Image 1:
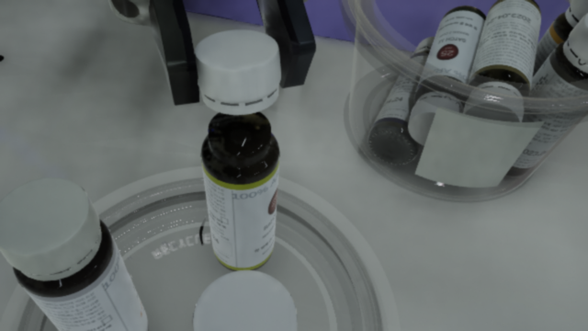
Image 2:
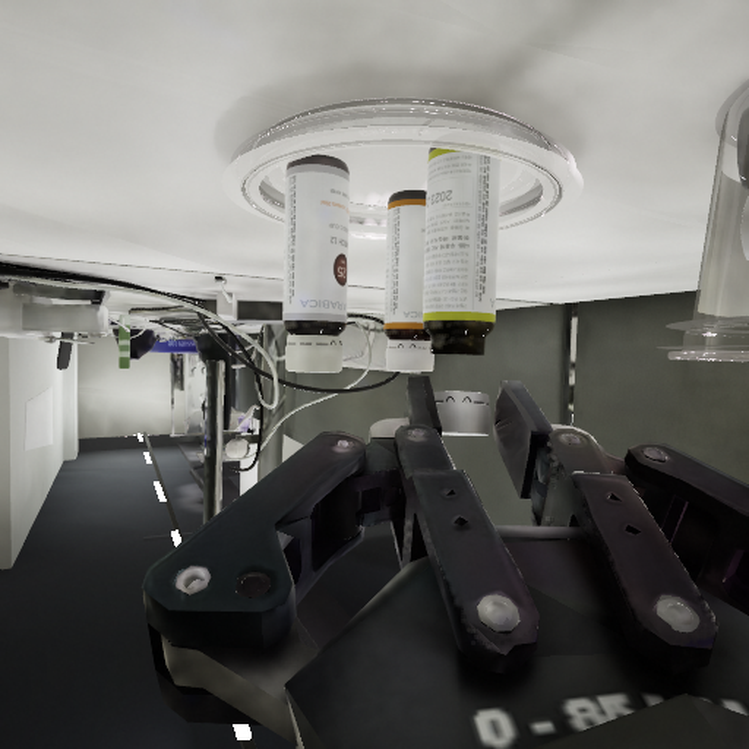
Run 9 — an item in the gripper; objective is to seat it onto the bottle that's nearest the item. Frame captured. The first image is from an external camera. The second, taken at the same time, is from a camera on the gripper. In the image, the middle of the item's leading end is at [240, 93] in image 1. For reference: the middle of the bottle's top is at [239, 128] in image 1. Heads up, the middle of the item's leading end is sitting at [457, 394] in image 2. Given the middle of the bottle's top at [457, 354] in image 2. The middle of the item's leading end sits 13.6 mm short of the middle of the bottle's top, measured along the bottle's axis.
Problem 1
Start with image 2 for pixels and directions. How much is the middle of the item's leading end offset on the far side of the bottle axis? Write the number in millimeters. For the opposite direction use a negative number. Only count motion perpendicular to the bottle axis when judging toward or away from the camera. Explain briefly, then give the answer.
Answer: Image 2: leading end at [457, 394], bottle at [457, 354]
Image 1: leading end at [240, 93], bottle at [239, 128]
Let g be the gap along the axis, d the offset away from image 2's camera, and s the offset to the right in image 2
s ≈ 0.6 mm
In image 2 it looks 13.6 mm out along the axis: 1.0 g = 13.6
In image 1 it looks 9.5 mm out along the axis: 0.68 g - 0.68 d + 0.26 s = 9.5
Solving: g = 13.6 mm, d = -0.1 mm
Final answer: -0.1
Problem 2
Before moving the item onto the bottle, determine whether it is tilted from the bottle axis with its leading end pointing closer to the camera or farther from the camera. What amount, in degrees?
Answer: Farther, 10°
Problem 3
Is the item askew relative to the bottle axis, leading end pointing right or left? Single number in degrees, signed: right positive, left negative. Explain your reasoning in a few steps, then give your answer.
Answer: Leading end at [457, 394]
10 mm back along its center line: [457, 423]
If it were straight, that would be at [457, 423]
The difference has a component of 0.5 px right
At about 2.98 px/mm, that's 0.5 / 2.98 = 0.2 mm
Its back end leans asin(0.2 / 10) = 1° that way, so its leading end points left
Final answer: -1
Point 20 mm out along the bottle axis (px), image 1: [238, 75]
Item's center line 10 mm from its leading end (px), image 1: [237, 60]
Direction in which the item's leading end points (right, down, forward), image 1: [0.00, 0.75, 0.66]
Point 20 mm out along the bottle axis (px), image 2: [455, 413]
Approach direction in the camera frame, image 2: [0.03, -1.00, -0.04]
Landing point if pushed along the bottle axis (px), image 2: [459, 354]
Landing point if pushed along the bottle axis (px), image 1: [241, 127]
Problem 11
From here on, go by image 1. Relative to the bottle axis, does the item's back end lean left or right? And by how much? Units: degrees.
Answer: Left, 3°
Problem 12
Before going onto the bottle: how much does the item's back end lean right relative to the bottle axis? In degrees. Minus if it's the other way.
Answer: -3
